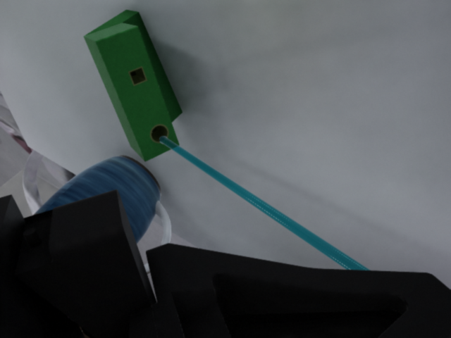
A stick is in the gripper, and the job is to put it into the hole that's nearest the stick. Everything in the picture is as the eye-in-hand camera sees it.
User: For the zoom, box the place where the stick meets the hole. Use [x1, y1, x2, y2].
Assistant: [100, 90, 200, 190]
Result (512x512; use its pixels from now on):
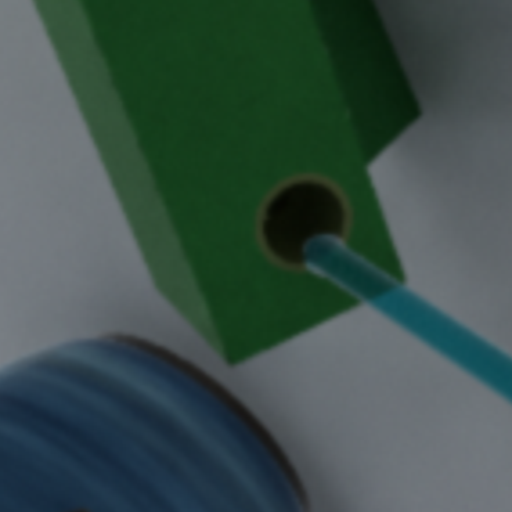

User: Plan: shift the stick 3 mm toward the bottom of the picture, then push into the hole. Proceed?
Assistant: No. That move goes the wrong way. Swing the stick's back end 3° left, pivoting on its leading end. Move the stick 3 mm toward the top of the picture. Then push it straight in.
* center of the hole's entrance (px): (304,223)
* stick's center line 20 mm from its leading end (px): (391,299)
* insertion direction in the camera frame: [-0.49, -0.36, 0.80]
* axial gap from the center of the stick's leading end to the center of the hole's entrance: 1 mm
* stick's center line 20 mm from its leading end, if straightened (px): (382,303)
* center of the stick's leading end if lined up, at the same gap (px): (306,225)
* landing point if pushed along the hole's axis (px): (314,246)
